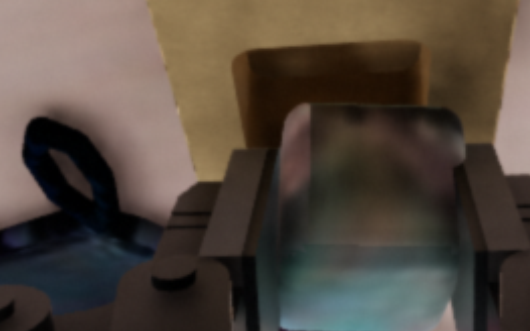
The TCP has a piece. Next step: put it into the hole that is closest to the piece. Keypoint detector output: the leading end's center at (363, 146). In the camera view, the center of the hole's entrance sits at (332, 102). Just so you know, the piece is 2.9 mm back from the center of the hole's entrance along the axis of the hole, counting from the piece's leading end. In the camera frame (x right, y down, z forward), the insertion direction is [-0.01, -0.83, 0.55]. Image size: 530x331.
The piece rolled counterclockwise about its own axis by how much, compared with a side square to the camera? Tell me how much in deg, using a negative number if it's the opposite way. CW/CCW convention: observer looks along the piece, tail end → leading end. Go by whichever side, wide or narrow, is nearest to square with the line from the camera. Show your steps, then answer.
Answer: Across its leading end, its midline runs from (283, 141) to (443, 151)
Square to the camera, that would run from (283, 148) to (444, 145)
So it's rolled about 9° clockwise
=> -9
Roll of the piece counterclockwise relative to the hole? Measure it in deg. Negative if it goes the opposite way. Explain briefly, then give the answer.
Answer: Across its leading end, its midline runs from (283, 141) to (443, 151)
Matched to the hole, that would run from (283, 148) to (444, 145)
So it's rolled about 9° clockwise
=> -9
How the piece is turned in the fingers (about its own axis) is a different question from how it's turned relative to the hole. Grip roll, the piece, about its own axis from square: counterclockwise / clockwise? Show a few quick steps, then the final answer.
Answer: Across its leading end, its midline runs from (283, 141) to (443, 151)
Square in the fingers, that would run from (283, 148) to (444, 145)
So it's rolled about 9° clockwise
=> clockwise
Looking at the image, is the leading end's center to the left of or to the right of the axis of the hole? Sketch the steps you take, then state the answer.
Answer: Leading end at (363, 146), hole at (332, 102)
Gap along the axis ≈ 2.9 mm
Pushed straight in, it lands at (363, 130)
Its miss has a component of 30.4 px right
Scale that way ≈ 6.66 px/mm
Offset = 30.4 / 6.66 = 4.6 mm
=> right
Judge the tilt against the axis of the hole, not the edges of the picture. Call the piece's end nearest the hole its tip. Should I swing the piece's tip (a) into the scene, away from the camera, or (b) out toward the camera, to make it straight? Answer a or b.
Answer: b
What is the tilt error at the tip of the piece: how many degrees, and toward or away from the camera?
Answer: 3° away from the camera
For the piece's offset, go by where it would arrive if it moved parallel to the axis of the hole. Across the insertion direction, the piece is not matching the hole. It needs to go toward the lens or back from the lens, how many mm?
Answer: Toward the lens, 7.9 mm.
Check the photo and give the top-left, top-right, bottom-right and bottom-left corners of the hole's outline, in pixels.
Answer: (225, 43), (432, 38), (424, 152), (247, 156)
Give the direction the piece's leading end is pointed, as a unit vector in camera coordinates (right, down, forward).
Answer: [-0.01, -0.80, 0.60]
